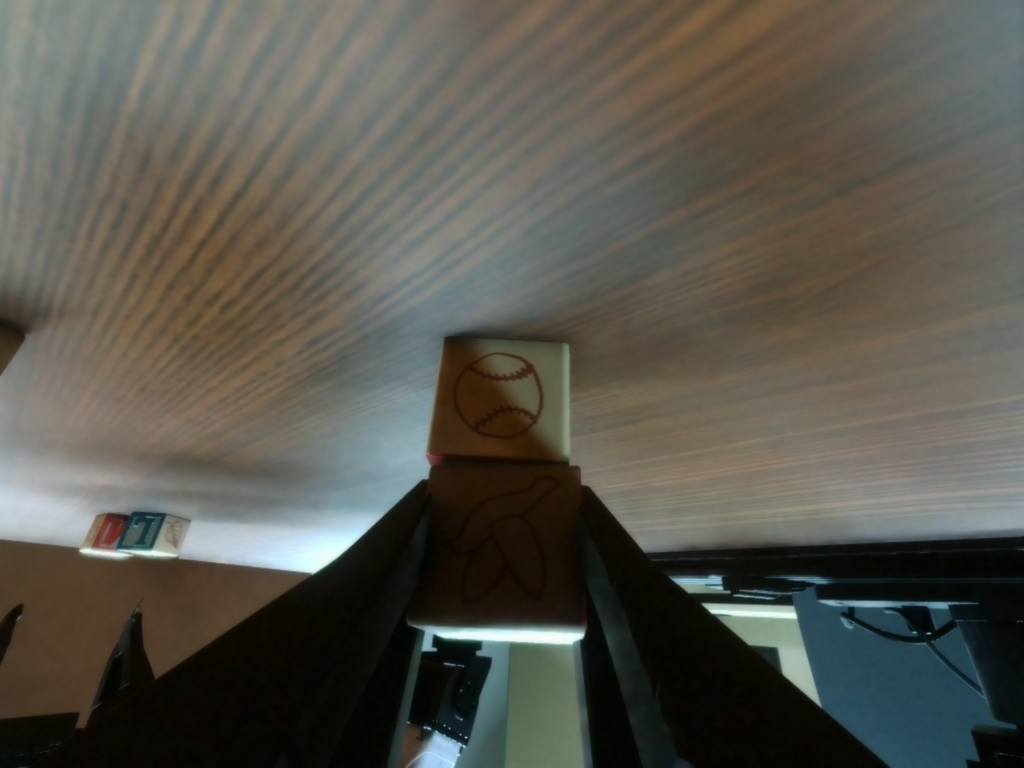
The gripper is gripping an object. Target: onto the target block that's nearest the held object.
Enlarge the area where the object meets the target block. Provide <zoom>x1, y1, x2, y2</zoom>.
<zoom>330, 400, 660, 730</zoom>
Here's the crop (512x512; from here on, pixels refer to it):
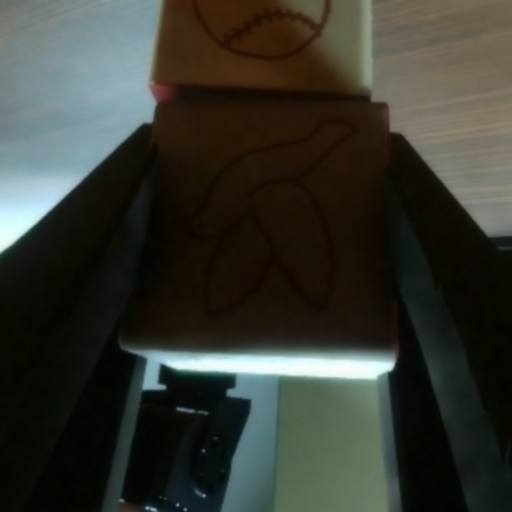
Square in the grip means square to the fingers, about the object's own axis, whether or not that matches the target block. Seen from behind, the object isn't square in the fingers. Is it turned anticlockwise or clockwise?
anticlockwise
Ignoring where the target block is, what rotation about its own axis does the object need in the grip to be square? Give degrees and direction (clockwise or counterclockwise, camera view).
7° clockwise
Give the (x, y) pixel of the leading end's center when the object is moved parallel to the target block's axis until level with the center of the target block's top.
(282, 122)
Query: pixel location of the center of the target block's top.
(260, 121)
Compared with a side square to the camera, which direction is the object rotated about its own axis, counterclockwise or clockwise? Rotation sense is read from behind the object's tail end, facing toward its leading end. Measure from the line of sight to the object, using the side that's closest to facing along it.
Counterclockwise
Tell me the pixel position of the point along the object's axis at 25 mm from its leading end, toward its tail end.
(271, 325)
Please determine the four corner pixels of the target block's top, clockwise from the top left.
(143, 84), (374, 97), (352, 151), (173, 140)
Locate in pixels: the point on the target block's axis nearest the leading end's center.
(259, 136)
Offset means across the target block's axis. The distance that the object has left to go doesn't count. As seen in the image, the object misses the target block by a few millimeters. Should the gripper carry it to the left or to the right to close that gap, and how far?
To the left, 3 mm
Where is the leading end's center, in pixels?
(281, 137)
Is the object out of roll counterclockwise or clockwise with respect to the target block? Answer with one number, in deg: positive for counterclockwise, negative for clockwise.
6
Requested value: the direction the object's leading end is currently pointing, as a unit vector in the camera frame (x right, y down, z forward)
[0.05, -0.83, 0.55]
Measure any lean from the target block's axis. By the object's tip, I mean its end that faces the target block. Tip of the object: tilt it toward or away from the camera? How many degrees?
Toward, 6°
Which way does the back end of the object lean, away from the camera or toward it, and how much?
Toward the camera, 6 degrees.
